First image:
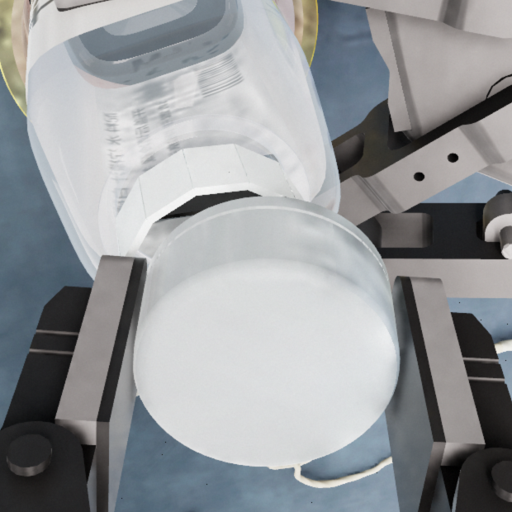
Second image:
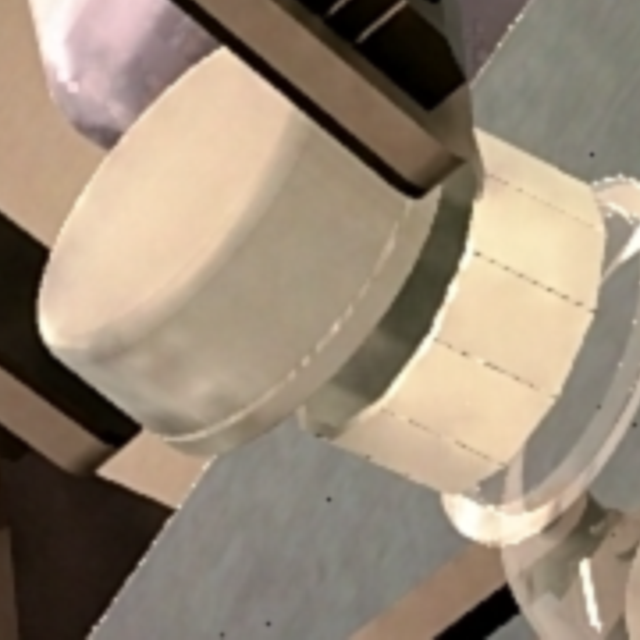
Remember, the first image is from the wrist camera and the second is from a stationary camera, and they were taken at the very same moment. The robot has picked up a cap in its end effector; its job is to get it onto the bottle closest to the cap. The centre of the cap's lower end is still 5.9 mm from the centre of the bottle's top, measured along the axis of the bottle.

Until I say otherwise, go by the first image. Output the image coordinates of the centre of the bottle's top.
[225, 273]
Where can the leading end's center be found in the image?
[267, 298]
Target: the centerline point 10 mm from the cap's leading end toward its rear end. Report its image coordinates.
[267, 339]
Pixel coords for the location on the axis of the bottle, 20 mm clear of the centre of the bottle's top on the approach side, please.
[246, 347]
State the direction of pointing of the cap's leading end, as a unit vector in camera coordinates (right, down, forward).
[-0.03, -0.48, 0.88]
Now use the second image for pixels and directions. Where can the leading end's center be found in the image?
[300, 287]
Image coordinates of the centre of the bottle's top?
[384, 277]
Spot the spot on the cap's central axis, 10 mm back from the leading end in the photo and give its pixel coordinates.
[228, 230]
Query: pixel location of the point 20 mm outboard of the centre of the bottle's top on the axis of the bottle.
[215, 195]
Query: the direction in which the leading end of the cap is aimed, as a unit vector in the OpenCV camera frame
[0.70, 0.61, 0.37]
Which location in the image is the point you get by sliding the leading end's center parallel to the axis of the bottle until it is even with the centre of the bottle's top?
[349, 311]
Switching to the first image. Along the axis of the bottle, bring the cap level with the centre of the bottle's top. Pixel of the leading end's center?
[260, 278]
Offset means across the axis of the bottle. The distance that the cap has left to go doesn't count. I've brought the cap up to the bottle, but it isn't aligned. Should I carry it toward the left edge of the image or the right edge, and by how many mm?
The left edge, 5.4 mm
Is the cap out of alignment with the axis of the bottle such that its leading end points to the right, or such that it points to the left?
right
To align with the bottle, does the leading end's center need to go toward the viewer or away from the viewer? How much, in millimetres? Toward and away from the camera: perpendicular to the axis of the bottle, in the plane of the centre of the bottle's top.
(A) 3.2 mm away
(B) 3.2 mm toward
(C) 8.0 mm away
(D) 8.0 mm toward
B
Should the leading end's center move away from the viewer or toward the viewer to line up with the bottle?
toward
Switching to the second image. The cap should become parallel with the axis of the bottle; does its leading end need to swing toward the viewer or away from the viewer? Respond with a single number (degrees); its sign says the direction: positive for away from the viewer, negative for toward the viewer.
-1.9
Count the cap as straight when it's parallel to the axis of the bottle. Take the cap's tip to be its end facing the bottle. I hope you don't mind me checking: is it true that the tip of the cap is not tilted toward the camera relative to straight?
Yes
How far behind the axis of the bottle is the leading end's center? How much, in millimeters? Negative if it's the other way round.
+4.4
